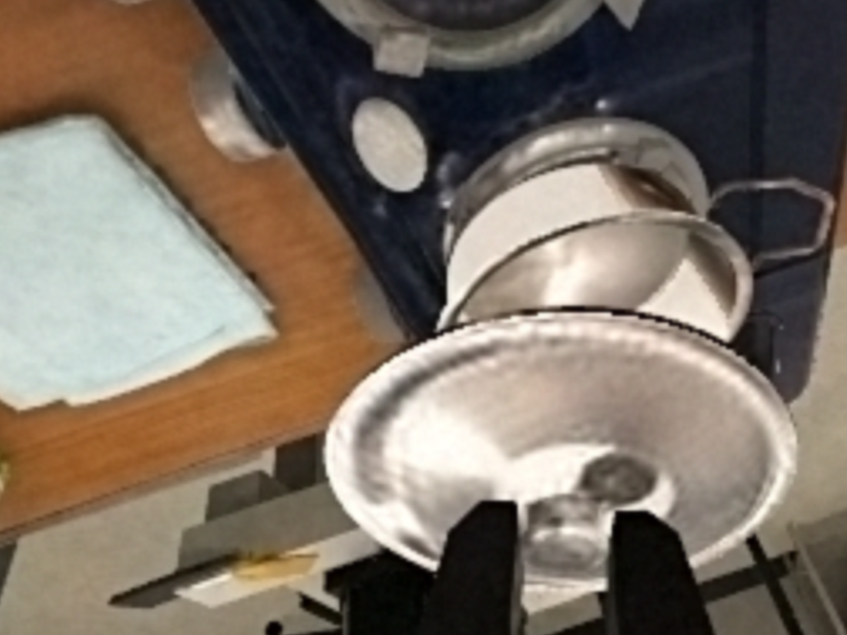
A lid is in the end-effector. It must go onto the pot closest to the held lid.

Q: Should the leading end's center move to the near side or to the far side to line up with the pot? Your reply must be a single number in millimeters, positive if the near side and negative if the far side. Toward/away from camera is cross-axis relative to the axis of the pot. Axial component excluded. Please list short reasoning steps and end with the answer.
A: Leading end at (565, 475), pot at (597, 340)
Gap along the axis ≈ 45.7 mm
Pushed straight on, it lands at (522, 311)
Its miss has a component of 49.8 px to the near side
Scale that way ≈ 2.26 px/mm
Offset = 49.8 / 2.26 = 22.0 mm
Final answer: -22.0
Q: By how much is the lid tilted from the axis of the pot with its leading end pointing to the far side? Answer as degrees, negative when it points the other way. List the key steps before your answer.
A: Leading end at (565, 475)
10 mm back along its center line: (565, 520)
If it were straight, that would be at (577, 522)
The difference has a component of 3.5 px to the near side
At about 1.99 px/mm, that's 3.5 / 1.99 = 1.8 mm
Its tail end leans asin(1.8 / 10) = 10° that way, so its leading end points to the far side
Final answer: 10
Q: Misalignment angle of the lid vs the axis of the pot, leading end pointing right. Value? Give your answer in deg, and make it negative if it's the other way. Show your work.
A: Leading end at (565, 475)
10 mm back along its center line: (565, 520)
If it were straight, that would be at (577, 522)
The difference has a component of 10.2 px left
At about 5.1 px/mm, that's 10.2 / 5.1 = 2.0 mm
Its tail end leans asin(2.0 / 10) = 12° that way, so its leading end points right
Final answer: 12
